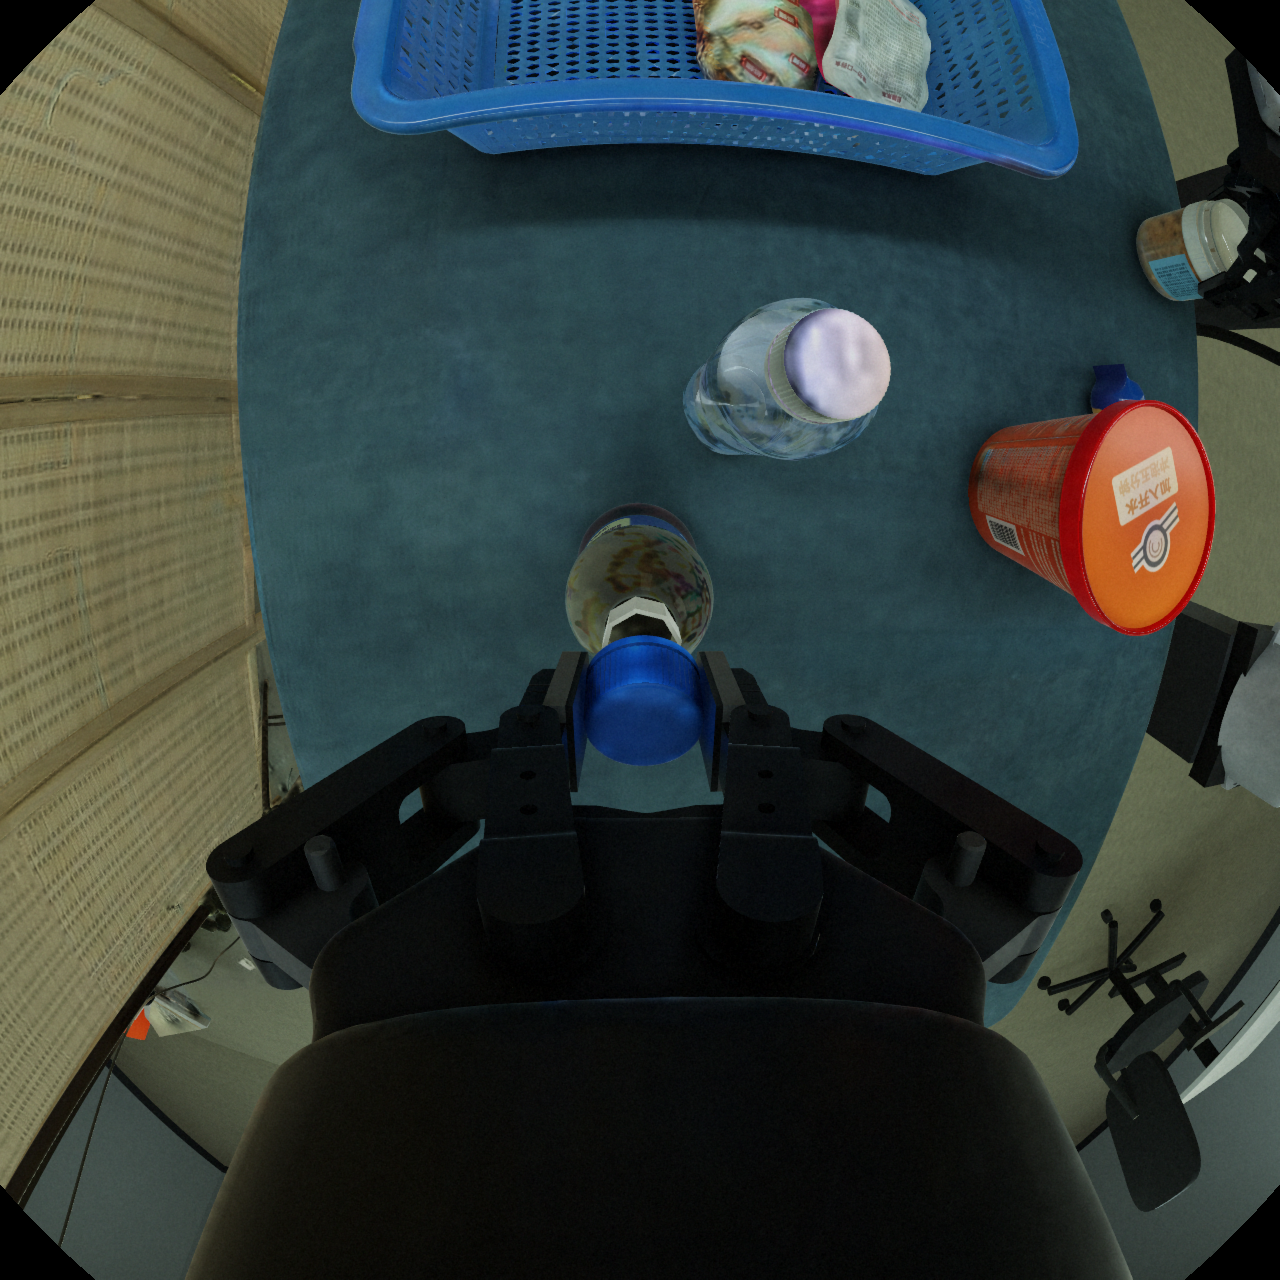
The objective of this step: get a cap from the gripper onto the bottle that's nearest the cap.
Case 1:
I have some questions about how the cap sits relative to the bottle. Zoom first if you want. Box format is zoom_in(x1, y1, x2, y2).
zoom_in(560, 580, 750, 770)
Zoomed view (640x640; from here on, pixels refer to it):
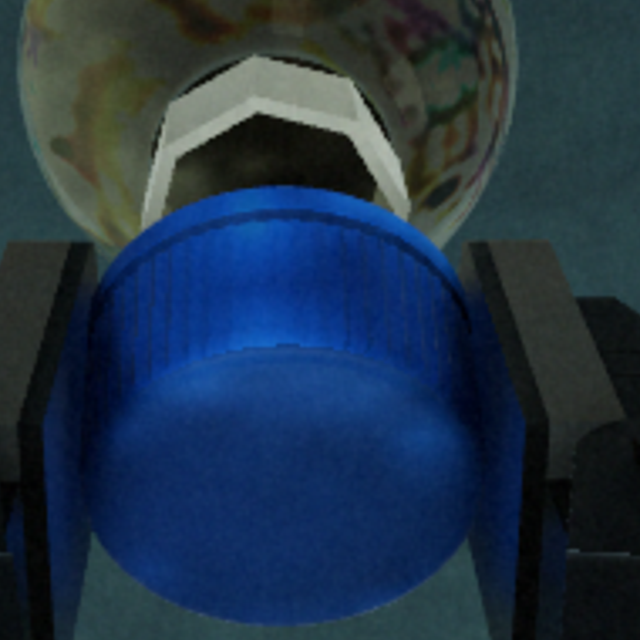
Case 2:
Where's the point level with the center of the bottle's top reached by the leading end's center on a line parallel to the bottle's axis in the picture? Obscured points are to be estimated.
(274, 225)
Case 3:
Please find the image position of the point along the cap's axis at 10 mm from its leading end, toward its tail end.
(281, 426)
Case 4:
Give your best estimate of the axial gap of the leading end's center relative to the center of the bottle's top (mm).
27.3 mm
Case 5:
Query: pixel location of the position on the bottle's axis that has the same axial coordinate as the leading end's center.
(278, 342)
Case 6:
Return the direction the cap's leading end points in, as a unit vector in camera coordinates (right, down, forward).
[-0.02, -0.59, 0.81]
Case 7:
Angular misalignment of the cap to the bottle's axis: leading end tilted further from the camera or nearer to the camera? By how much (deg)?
nearer, 17°
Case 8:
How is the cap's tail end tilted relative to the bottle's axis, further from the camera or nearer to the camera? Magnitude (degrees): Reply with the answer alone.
further, 17°
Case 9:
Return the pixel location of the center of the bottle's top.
(273, 227)
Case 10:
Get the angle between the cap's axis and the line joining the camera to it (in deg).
40°
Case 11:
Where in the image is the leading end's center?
(279, 341)
